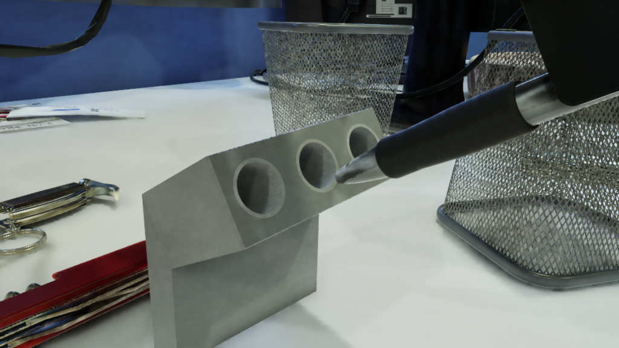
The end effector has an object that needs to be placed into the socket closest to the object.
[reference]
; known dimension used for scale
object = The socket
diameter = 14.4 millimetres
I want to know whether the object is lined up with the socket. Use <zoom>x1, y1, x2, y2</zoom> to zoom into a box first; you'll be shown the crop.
<zoom>240, 80, 470, 310</zoom>
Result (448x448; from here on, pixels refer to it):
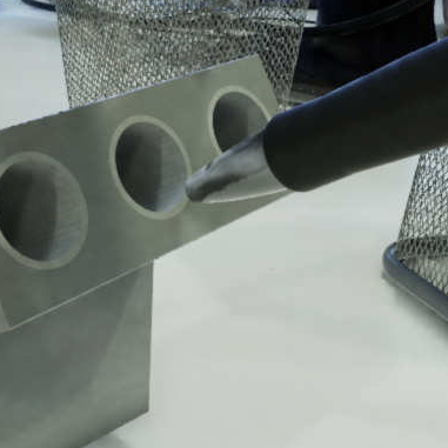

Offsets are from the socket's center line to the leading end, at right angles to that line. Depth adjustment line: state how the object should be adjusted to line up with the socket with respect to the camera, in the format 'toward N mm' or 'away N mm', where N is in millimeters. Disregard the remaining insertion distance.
toward 1.5 mm

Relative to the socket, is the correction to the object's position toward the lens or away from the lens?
Toward the lens
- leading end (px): (195, 190)
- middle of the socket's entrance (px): (152, 166)
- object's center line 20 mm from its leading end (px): (295, 151)
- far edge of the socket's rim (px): (182, 155)
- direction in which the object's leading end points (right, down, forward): [-0.63, 0.26, 0.73]

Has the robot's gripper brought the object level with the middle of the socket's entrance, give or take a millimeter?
no
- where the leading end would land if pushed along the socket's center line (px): (172, 198)
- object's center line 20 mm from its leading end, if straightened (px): (295, 153)
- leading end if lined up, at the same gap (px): (174, 157)
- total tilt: 1 deg
